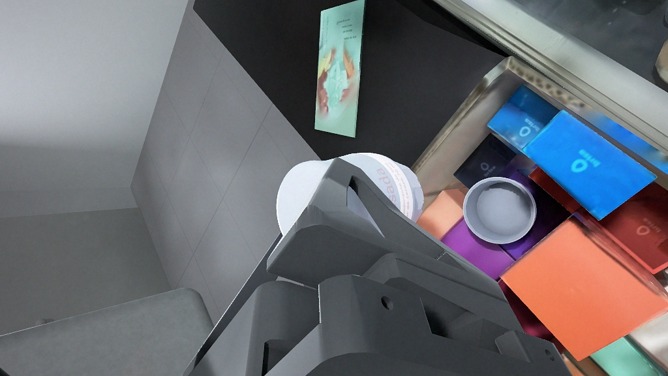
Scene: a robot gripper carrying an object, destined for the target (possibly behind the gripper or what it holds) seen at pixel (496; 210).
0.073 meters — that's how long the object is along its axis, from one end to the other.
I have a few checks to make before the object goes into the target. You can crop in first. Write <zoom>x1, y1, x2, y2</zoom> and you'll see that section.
<zoom>310, 80, 570, 340</zoom>
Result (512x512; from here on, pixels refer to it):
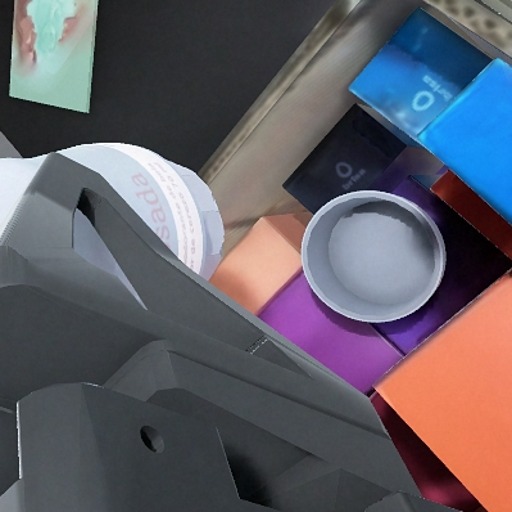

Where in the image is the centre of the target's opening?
[367, 256]

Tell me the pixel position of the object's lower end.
[155, 232]

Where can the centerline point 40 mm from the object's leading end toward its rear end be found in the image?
[80, 245]

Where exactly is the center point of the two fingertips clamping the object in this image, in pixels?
[20, 234]

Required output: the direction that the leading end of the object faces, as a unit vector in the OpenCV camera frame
[0.63, -0.06, 0.78]

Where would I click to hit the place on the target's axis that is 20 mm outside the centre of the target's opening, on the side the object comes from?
[352, 261]

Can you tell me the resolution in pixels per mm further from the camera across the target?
2.6

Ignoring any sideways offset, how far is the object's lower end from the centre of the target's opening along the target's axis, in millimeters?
107.6 mm

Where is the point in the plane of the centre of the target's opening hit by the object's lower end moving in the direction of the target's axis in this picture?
[285, 216]

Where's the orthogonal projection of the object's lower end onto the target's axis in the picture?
[257, 291]

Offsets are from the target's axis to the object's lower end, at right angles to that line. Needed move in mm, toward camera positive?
28.6 mm

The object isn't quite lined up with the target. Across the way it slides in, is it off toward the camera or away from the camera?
away

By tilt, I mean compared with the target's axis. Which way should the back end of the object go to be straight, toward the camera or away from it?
Away from the camera, by 2°.

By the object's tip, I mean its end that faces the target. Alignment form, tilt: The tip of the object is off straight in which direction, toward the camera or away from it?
The tip is off straight by 2° away from the camera.

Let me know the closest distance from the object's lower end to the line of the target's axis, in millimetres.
36.7 mm
